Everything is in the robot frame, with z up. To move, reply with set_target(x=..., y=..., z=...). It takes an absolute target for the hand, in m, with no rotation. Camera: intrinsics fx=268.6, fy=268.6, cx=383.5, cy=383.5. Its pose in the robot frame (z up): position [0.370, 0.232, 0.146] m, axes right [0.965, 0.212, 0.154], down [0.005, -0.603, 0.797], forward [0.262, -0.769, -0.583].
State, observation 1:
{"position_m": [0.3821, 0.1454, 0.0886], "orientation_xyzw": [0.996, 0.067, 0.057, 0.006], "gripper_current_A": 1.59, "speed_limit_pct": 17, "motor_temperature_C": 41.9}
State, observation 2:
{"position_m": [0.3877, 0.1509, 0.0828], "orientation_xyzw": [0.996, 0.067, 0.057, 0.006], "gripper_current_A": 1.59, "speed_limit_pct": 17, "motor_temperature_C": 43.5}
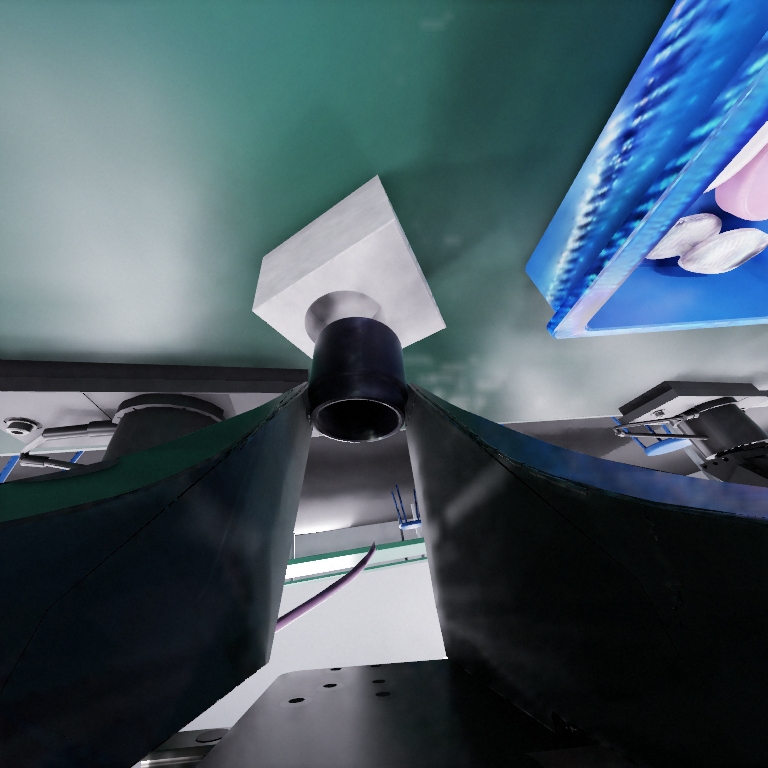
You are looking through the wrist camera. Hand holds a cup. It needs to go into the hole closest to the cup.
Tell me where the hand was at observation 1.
[0.3821, 0.1454, 0.0886]
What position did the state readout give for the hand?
[0.3877, 0.1509, 0.0828]
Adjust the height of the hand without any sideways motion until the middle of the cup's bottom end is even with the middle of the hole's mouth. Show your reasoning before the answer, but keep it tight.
Now at [0.3877, 0.1509, 0.0828]
Move by [0.0000, 0.0000, -0.0196]
x: 0.3877 + 0.0000 = 0.3877
y: 0.1509 + 0.0000 = 0.1509
z: 0.0828 - 0.0196 = 0.0632
So: set_target(x=0.3877, y=0.1509, z=0.0632)
